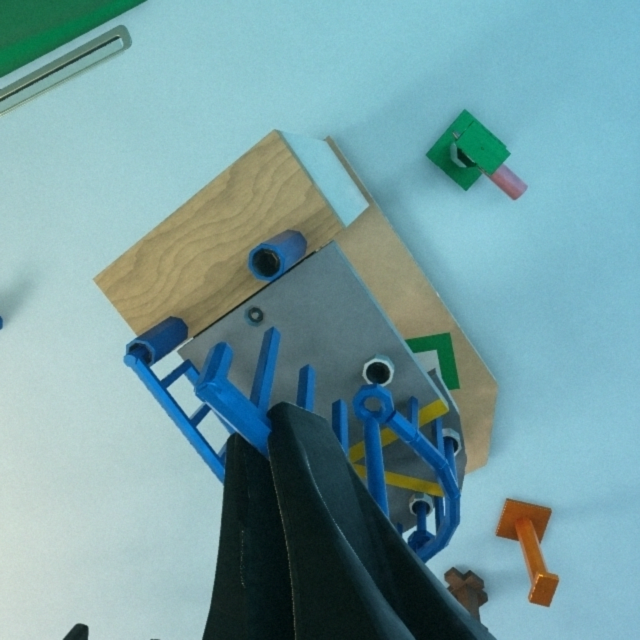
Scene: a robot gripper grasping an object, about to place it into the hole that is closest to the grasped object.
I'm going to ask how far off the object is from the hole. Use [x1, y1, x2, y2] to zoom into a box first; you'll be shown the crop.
[320, 370, 430, 480]
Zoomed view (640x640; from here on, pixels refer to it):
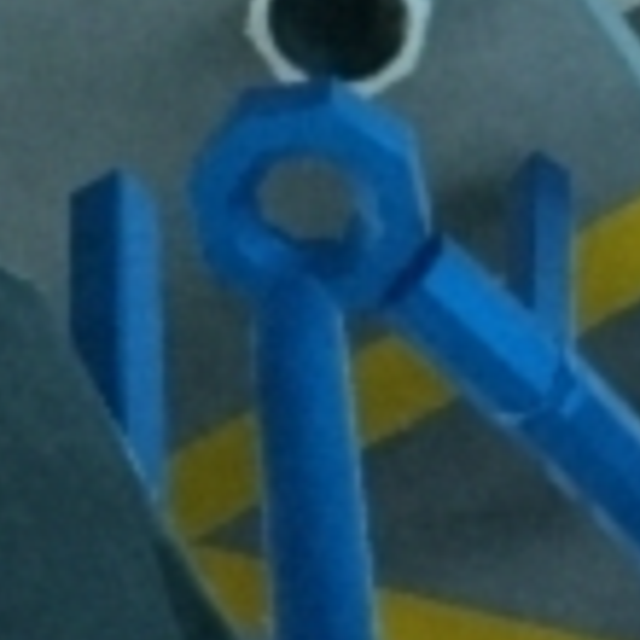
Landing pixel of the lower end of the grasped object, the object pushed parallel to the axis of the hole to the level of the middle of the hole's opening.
x=308, y=192
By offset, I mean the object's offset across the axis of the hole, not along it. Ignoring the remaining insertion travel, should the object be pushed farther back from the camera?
Yes.
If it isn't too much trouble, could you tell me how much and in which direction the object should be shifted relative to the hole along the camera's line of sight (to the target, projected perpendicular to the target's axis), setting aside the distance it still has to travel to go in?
1.7 mm away from the camera
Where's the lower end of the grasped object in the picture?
x=292, y=284
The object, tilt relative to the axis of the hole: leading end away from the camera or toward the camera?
toward
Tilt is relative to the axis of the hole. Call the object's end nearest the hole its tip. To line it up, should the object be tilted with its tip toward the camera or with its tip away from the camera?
Tilt it 12° with its tip away from the camera.
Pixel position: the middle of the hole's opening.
x=303, y=214
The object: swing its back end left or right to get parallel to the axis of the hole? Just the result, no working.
left
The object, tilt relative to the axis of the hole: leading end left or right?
left
